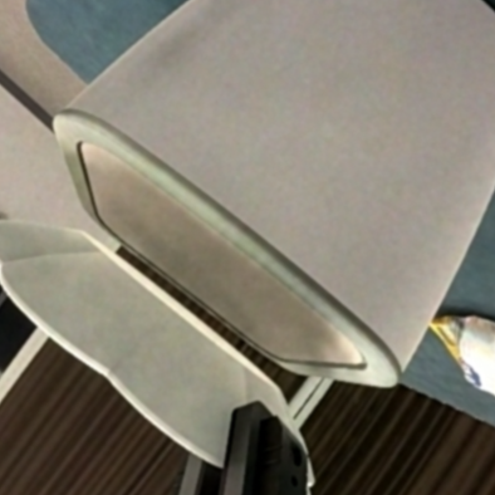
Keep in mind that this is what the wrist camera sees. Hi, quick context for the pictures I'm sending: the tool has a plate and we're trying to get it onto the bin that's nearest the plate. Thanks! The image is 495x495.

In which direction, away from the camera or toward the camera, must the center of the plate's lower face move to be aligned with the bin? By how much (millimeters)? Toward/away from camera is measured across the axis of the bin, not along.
Hard to tell from this view: somewhere between 15.0 mm toward and 4.0 mm toward. I'd look again from closer, or from another side.
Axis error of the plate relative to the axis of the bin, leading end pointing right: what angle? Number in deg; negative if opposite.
1
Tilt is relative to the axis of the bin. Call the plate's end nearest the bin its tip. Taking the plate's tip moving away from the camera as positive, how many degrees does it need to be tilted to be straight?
9°
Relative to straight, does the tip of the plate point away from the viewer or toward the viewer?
toward
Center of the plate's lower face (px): (180, 308)
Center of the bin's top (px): (203, 276)
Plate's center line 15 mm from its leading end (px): (157, 337)
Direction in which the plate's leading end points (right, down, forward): [0.63, -0.78, -0.06]
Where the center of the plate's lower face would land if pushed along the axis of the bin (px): (203, 279)
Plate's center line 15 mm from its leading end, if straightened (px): (157, 338)
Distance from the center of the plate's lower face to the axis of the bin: 6.0 mm
